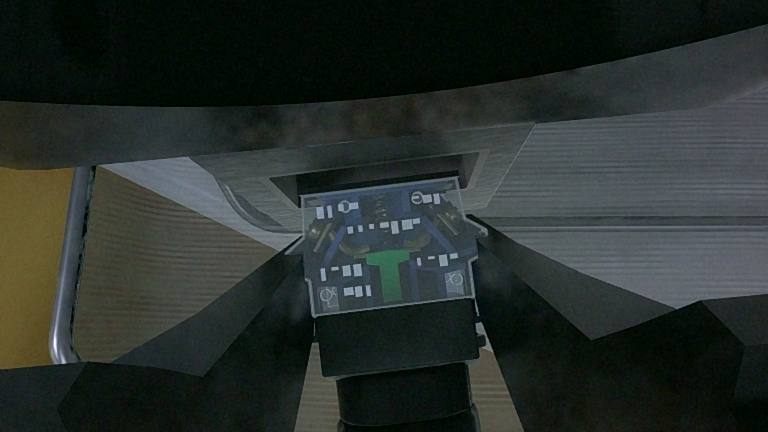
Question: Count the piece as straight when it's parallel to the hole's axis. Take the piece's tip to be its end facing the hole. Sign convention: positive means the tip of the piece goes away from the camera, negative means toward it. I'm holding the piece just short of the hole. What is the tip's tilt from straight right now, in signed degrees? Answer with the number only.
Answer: -6

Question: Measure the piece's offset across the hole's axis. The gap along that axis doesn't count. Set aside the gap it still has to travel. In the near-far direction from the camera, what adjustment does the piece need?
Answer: Move it farther from the camera.

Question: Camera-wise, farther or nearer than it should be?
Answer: Nearer
